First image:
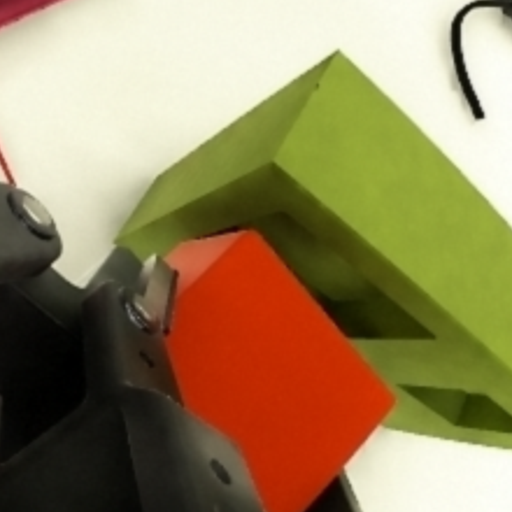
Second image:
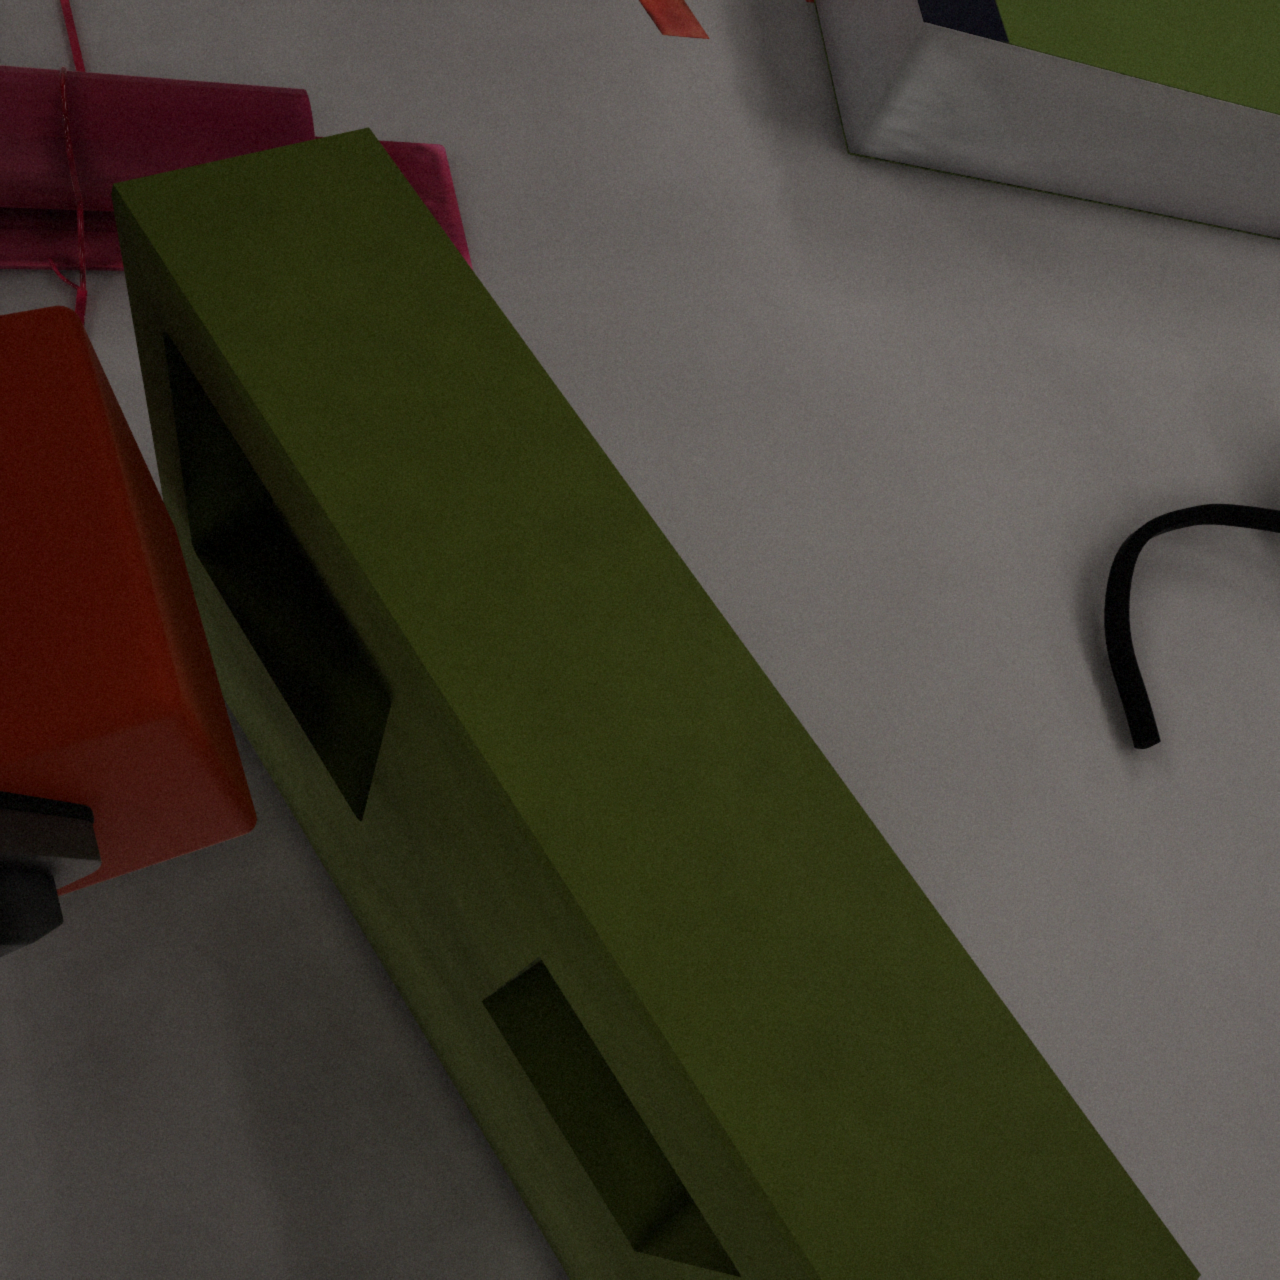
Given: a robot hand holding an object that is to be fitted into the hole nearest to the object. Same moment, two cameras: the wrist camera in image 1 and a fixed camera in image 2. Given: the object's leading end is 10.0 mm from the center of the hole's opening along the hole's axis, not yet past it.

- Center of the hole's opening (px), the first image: [303, 288]
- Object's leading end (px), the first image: [281, 313]
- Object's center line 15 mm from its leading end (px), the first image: [236, 359]
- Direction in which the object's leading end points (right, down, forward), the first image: [0.69, -0.65, 0.33]
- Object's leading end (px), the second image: [177, 593]
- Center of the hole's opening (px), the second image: [273, 605]
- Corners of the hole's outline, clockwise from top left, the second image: [161, 323], [394, 690], [361, 825], [192, 548]
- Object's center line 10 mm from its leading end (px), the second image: [90, 616]
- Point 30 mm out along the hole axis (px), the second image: [30, 711]
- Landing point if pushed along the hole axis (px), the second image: [255, 561]
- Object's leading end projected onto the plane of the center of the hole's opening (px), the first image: [299, 277]
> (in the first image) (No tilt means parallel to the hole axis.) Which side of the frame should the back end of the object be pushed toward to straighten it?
Right
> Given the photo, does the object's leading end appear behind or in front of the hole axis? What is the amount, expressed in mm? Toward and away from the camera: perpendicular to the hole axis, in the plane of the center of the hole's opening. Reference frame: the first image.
In front, 5.8 mm
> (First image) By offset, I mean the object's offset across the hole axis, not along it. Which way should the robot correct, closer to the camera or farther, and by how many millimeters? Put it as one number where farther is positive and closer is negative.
+5.8 mm
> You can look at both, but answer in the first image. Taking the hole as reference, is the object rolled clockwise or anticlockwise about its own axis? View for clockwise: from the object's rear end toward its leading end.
Anticlockwise
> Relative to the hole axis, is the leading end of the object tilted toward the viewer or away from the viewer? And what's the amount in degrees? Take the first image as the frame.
Toward, 1°
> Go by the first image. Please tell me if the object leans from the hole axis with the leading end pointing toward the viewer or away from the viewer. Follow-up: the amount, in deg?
Toward, 1°
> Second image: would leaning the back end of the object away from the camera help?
no
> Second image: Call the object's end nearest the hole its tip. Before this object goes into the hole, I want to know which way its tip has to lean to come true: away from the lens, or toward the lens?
Away from the lens
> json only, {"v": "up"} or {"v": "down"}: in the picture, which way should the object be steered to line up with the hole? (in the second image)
{"v": "down"}
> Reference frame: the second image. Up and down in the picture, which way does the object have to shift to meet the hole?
Down
